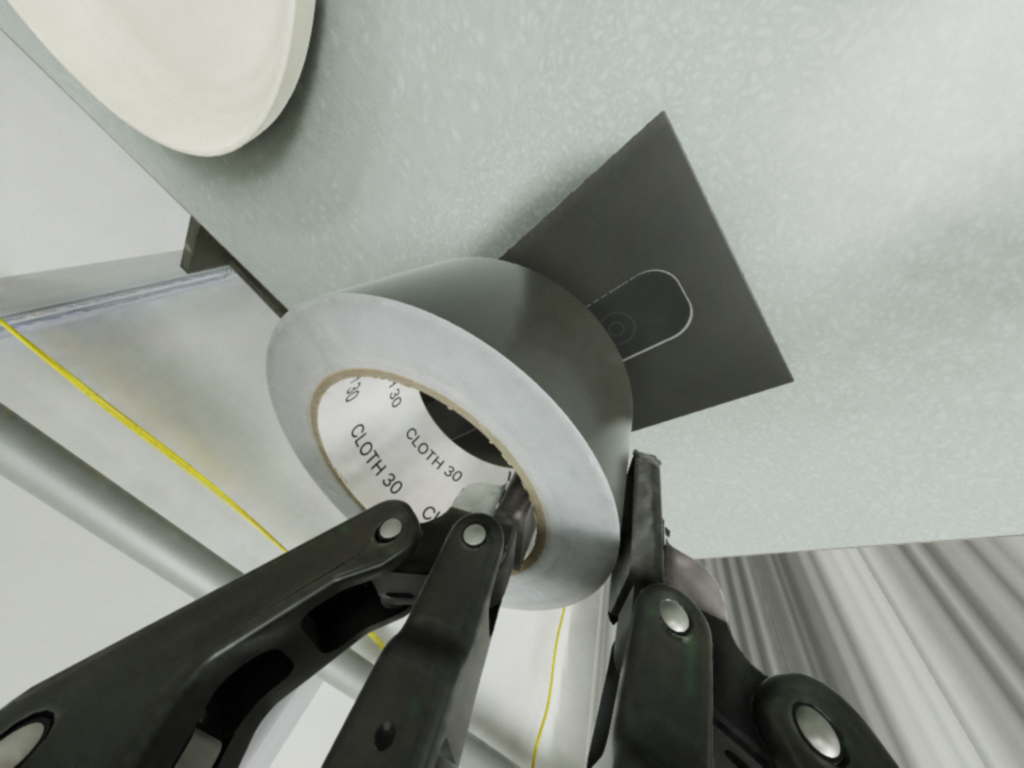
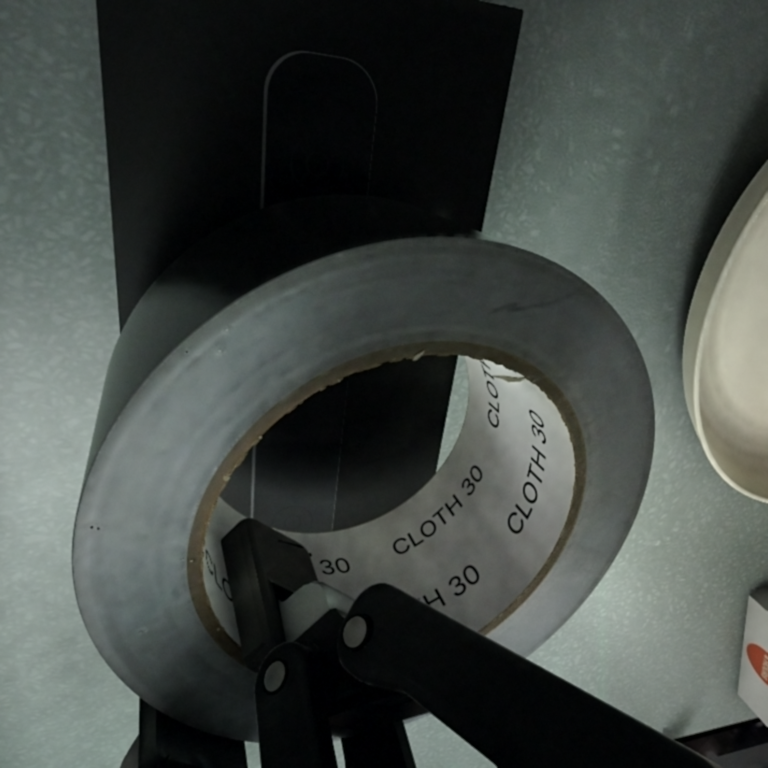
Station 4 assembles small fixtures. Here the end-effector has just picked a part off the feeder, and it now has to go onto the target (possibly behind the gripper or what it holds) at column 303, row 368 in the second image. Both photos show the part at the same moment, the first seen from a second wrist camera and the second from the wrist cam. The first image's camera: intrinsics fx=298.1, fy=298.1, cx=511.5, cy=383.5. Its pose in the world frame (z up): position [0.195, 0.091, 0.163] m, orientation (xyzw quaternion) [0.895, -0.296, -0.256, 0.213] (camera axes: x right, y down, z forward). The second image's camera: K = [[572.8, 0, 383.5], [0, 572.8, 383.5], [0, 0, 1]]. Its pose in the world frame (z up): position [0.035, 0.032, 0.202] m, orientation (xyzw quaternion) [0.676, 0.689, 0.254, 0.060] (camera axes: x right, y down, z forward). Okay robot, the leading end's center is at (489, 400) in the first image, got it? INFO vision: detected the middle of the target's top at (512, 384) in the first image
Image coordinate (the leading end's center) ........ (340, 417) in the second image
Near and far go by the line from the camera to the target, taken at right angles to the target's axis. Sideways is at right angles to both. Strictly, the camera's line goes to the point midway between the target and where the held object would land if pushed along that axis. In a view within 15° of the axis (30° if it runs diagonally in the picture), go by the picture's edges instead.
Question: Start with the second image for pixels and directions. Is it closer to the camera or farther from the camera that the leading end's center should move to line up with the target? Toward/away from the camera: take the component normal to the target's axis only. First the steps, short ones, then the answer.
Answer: The second image: leading end at (340, 417), target at (303, 368)
The first image: leading end at (489, 400), target at (512, 384)
Let g be the gap along the axis, d the offset away from the second image's camera, and s the offset to the right in the second image
s ≈ 5.0 mm
In the second image it looks 15.9 mm out along the axis: 0.43 g + 0.9 d - 0.03 s = 15.9
In the first image it looks 10.9 mm out along the axis: 0.63 g - 0.78 d - 0.02 s = 10.9
Solving: g = 24.8 mm, d = 6.0 mm
So: Closer

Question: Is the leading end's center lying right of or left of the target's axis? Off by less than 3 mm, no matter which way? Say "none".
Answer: Right

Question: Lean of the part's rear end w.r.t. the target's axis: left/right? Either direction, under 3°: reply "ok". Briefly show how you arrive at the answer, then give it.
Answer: Leading end at (340, 417)
50 mm back along its center line: (407, 537)
If it were straight, that would be at (390, 541)
The difference has a component of 17.2 px right
At about 5.12 px/mm, that's 17.2 / 5.12 = 3.4 mm
Its rear end leans asin(3.4 / 50) = 4° that way, so its leading end points left
So: Right
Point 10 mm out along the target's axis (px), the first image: (505, 395)
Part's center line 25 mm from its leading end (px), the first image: (459, 436)
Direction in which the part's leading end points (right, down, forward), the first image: [0.38, -0.49, 0.79]
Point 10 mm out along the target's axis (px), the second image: (308, 382)
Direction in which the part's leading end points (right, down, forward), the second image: [-0.33, -0.42, 0.85]
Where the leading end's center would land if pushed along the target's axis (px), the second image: (324, 378)
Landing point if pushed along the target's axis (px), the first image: (509, 371)

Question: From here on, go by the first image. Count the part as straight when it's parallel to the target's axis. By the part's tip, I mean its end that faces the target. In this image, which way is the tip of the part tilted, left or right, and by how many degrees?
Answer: Right, 4 degrees

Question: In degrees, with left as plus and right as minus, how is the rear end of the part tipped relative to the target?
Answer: +4°

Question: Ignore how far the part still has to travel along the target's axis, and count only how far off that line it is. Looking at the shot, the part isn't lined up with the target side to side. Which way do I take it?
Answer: Right

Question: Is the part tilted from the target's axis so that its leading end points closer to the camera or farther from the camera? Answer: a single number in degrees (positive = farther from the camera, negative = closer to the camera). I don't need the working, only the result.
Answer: 1
